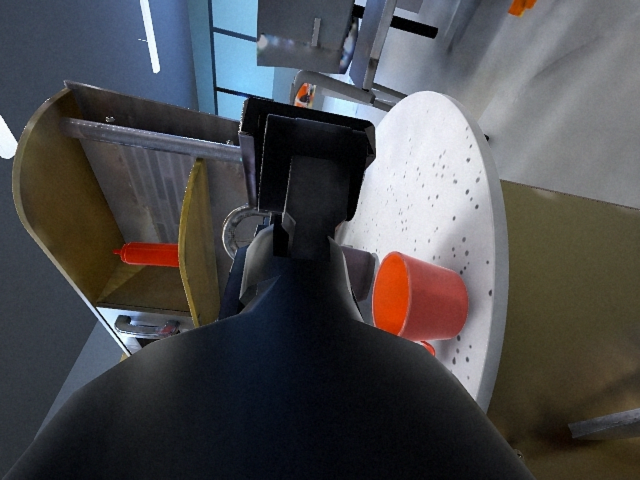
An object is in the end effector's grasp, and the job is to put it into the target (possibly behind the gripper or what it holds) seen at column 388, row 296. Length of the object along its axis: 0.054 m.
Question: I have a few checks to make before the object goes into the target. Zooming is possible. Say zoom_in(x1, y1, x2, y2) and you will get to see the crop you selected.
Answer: zoom_in(320, 160, 590, 430)
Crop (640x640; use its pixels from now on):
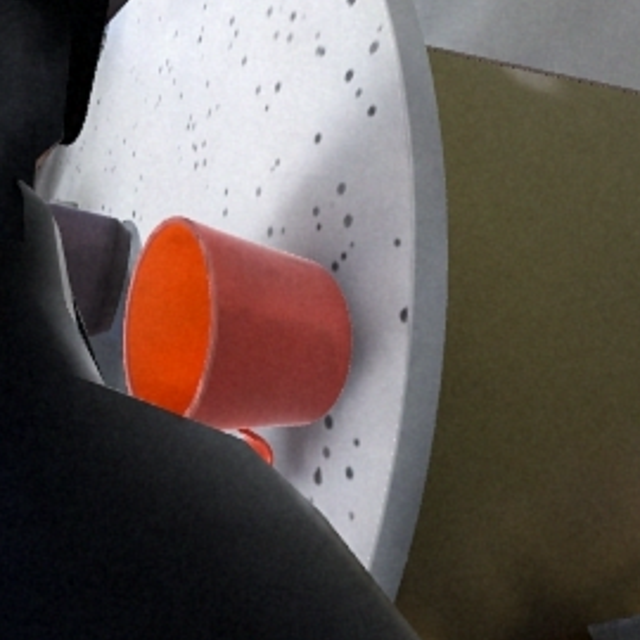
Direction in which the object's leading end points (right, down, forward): [0.97, 0.23, -0.11]
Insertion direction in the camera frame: [0.98, 0.15, 0.15]
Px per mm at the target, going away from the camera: 1.5
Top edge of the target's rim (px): [171, 223]
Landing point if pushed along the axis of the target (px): [212, 294]
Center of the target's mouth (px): [161, 322]
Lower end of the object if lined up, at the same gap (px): [80, 312]
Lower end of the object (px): [119, 281]
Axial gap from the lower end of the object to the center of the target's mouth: 22.8 mm
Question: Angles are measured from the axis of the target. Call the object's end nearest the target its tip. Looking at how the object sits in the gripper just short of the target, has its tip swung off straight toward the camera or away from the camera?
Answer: Its tip has swung 14° toward the camera.
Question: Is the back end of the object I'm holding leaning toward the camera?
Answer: No.
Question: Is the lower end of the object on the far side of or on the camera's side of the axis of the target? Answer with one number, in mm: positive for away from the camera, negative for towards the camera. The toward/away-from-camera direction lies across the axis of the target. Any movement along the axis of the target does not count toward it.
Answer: -27.3
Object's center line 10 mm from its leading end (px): [76, 270]
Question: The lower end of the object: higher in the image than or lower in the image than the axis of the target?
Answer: Higher
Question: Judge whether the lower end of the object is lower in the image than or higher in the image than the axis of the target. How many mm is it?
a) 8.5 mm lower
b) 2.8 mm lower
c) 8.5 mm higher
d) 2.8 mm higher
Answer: c
